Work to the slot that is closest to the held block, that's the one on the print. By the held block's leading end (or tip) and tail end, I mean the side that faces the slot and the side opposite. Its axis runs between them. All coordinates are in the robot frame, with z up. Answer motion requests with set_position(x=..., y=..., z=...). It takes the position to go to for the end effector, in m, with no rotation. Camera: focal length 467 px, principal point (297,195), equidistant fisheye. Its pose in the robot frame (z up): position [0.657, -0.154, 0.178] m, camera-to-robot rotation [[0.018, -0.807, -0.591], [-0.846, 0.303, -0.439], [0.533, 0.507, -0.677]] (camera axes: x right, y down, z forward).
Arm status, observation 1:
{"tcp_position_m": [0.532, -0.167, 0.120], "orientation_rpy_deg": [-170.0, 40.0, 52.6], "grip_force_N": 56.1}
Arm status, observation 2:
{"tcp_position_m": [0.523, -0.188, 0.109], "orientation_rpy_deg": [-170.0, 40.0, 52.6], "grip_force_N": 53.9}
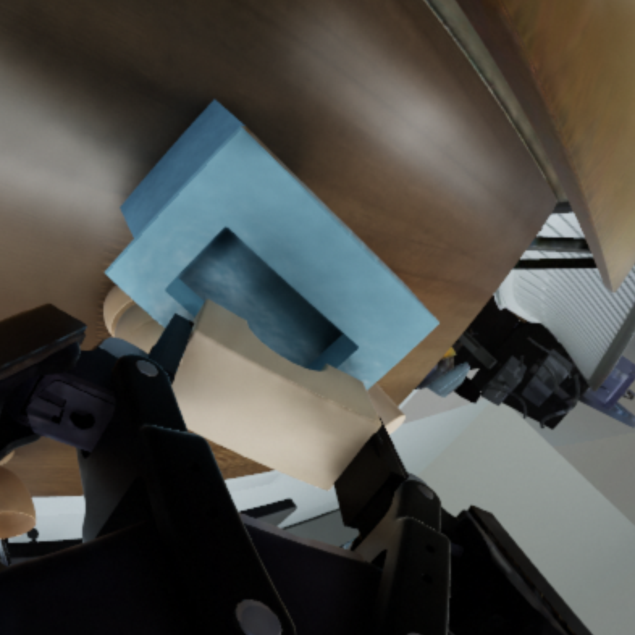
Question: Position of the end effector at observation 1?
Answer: [0.532, -0.167, 0.120]
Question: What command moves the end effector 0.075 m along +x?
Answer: set_position(x=0.598, y=-0.188, z=0.109)
